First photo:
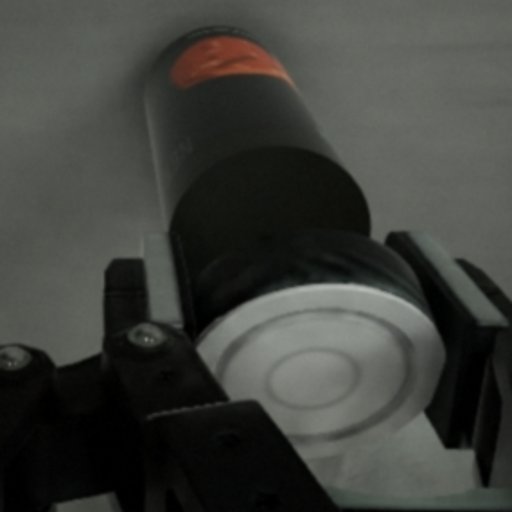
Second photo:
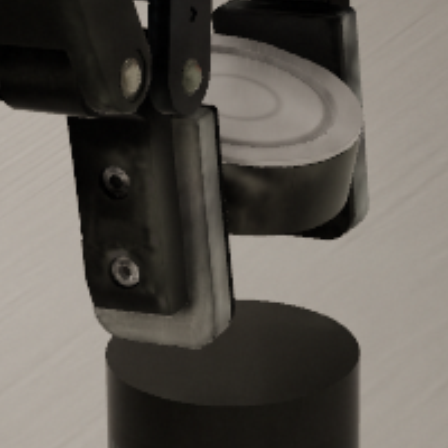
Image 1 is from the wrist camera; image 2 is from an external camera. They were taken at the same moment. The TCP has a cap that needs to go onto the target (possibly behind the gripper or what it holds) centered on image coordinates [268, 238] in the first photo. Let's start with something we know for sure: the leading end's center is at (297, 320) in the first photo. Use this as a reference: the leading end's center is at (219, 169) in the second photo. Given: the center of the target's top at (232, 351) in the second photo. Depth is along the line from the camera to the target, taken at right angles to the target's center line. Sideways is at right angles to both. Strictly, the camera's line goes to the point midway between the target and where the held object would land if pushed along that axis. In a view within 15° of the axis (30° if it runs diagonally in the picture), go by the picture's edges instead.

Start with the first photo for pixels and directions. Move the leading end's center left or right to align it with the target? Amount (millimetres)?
0.3 mm right
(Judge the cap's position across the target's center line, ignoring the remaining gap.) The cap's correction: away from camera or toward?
Away from the camera.
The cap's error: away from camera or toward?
Toward the camera.
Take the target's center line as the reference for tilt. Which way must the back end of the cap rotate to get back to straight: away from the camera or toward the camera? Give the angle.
Toward the camera, 11°
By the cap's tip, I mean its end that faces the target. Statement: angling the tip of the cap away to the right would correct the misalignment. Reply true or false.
false
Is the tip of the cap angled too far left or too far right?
Too far right
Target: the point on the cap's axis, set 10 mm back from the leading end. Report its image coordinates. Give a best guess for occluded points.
(309, 366)
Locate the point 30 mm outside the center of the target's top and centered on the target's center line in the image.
(301, 324)
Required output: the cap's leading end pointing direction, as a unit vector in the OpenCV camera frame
[0.02, -0.61, 0.79]
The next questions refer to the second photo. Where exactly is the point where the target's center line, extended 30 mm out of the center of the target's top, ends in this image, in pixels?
(230, 174)
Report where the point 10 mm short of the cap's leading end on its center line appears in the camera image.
(231, 112)
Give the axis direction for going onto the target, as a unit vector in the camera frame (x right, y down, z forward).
[0.03, 0.90, 0.43]
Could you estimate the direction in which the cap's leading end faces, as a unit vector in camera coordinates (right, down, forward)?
[-0.15, 0.84, 0.53]
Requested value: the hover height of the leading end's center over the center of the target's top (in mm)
31.0
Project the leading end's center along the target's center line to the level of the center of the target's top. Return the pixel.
(221, 351)
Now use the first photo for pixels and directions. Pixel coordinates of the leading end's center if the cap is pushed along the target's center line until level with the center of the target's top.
(264, 232)
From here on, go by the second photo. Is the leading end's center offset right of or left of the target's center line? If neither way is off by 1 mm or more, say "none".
Left
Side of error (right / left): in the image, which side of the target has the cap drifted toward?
Left
